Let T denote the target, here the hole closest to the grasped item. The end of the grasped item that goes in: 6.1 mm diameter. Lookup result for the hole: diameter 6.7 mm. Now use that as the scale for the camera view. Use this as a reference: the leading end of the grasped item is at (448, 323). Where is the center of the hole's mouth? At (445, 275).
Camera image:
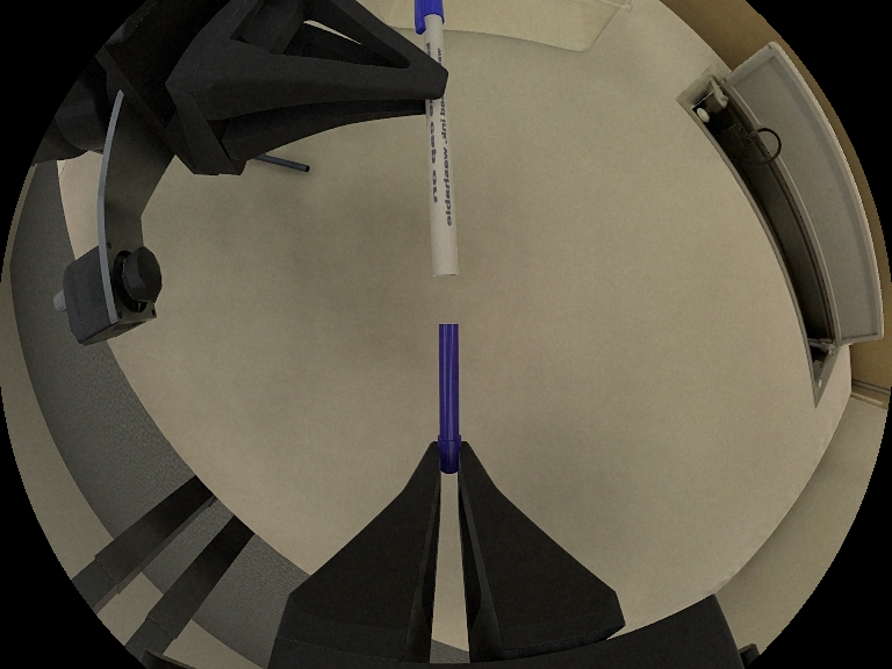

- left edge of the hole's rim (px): (434, 275)
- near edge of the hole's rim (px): (445, 274)
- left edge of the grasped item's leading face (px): (438, 323)
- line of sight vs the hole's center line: 85.4°
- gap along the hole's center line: 15 mm
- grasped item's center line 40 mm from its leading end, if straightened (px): (454, 444)
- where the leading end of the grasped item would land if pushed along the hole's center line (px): (446, 273)

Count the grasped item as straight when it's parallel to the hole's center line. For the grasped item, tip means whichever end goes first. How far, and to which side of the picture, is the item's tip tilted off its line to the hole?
2.2° to the right

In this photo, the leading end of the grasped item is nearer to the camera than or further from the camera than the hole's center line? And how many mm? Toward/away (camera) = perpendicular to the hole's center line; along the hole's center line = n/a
Hard to tell from this view: probably between 16 mm nearer and 4 mm further. I'd look again from closer, or from another side.
